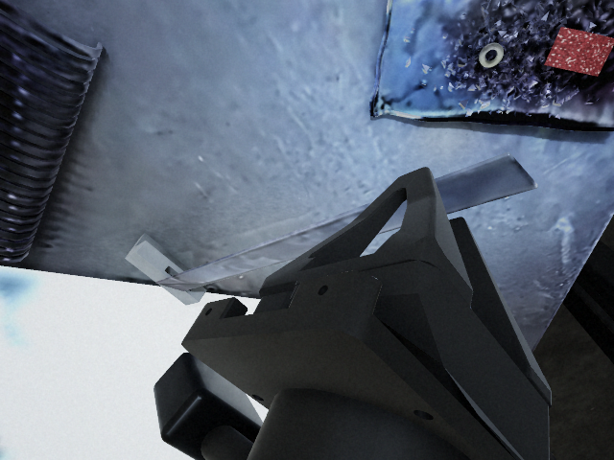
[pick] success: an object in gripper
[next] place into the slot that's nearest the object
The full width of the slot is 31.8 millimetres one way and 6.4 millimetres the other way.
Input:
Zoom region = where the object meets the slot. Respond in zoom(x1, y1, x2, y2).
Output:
zoom(120, 220, 250, 350)
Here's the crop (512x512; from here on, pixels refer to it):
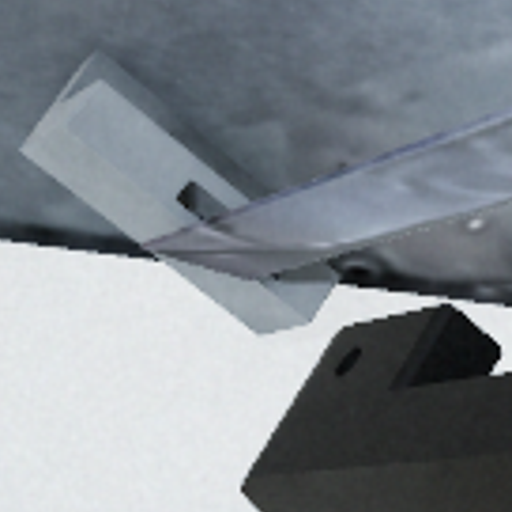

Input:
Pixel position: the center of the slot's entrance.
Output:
(235, 230)

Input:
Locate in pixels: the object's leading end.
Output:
(197, 262)

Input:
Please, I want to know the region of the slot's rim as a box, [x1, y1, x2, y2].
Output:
[174, 177, 293, 282]

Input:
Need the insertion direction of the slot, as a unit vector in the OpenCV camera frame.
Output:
[-0.67, 0.25, 0.70]

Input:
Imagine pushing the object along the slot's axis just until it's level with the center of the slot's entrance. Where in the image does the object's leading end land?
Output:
(194, 263)

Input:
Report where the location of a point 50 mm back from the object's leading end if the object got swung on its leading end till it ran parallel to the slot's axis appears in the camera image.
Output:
(297, 228)

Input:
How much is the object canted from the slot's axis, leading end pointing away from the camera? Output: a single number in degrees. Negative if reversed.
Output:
-0.8

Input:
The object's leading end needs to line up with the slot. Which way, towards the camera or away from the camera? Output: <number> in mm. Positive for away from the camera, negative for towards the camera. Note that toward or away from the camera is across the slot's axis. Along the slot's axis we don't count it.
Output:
+12

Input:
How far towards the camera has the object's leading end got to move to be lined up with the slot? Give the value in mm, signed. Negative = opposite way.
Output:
-12

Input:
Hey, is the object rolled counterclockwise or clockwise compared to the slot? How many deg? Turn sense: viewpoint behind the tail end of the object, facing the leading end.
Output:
Counterclockwise, 21.6°

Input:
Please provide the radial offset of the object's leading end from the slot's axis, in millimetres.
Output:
13 mm
